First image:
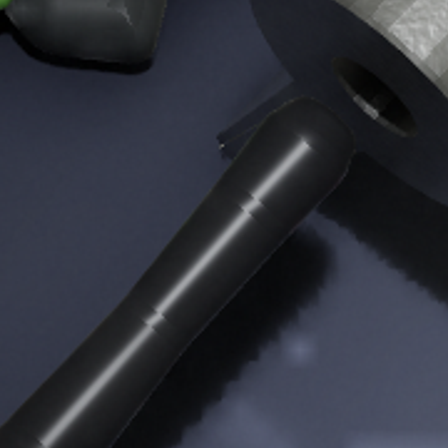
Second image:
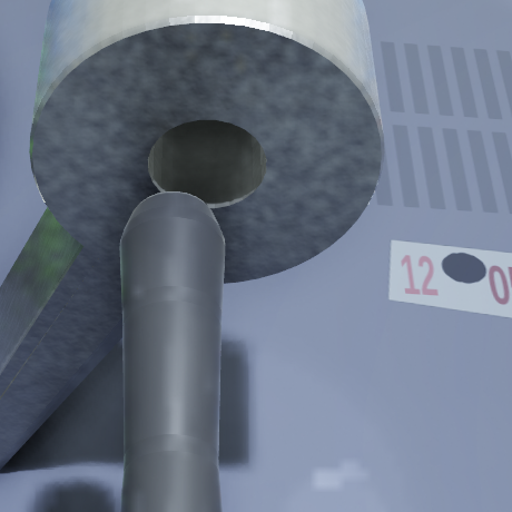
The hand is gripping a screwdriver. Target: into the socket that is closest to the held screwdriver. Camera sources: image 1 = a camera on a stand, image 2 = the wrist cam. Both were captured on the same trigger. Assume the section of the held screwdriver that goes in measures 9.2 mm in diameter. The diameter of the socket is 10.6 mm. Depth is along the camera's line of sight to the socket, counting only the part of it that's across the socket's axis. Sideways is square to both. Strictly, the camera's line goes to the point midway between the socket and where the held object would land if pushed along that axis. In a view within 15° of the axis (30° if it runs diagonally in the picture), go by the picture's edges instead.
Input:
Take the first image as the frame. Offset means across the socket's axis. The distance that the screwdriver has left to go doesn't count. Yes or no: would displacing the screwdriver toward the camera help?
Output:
Yes
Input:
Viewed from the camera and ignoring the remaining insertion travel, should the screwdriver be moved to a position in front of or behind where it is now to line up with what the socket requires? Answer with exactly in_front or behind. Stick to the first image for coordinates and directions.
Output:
in_front
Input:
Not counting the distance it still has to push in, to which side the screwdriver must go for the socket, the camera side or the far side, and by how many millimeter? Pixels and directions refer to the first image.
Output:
To the camera side, 4 mm.
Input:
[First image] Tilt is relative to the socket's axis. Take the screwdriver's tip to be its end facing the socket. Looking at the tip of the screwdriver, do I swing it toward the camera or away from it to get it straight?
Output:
Away
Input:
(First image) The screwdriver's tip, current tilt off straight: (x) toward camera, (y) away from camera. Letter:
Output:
x
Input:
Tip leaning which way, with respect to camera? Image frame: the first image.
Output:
Toward the camera.
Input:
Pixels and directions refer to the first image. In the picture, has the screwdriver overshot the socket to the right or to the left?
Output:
It has overshot to the left.
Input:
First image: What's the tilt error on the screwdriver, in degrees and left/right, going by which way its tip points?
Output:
3° left
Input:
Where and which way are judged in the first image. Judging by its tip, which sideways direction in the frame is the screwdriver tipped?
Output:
Left
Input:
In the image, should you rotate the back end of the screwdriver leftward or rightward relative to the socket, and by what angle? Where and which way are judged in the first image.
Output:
Leftward, 3°
